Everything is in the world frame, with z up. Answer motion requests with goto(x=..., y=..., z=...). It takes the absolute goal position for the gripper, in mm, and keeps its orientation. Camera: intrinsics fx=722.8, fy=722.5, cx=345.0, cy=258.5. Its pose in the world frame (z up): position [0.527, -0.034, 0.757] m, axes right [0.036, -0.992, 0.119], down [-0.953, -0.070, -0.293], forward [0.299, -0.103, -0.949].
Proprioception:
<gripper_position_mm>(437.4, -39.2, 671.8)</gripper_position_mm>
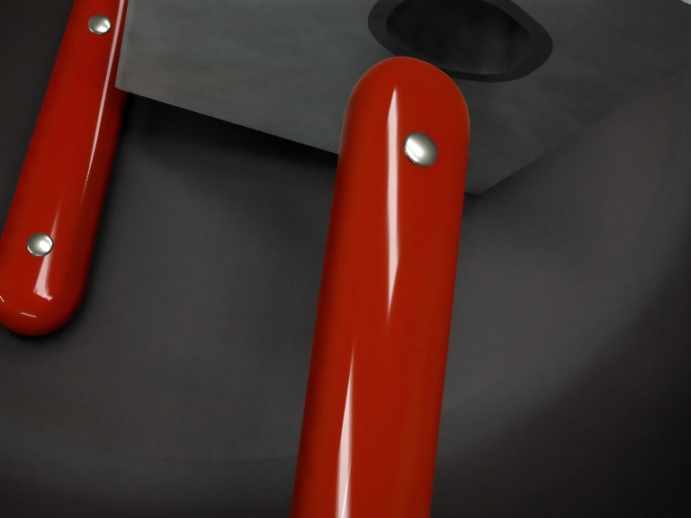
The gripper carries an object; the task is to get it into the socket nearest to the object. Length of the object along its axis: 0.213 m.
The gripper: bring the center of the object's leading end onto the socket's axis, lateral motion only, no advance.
goto(x=436.7, y=-46.4, z=666.4)
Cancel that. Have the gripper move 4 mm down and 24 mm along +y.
goto(x=437.4, y=-15.2, z=667.8)
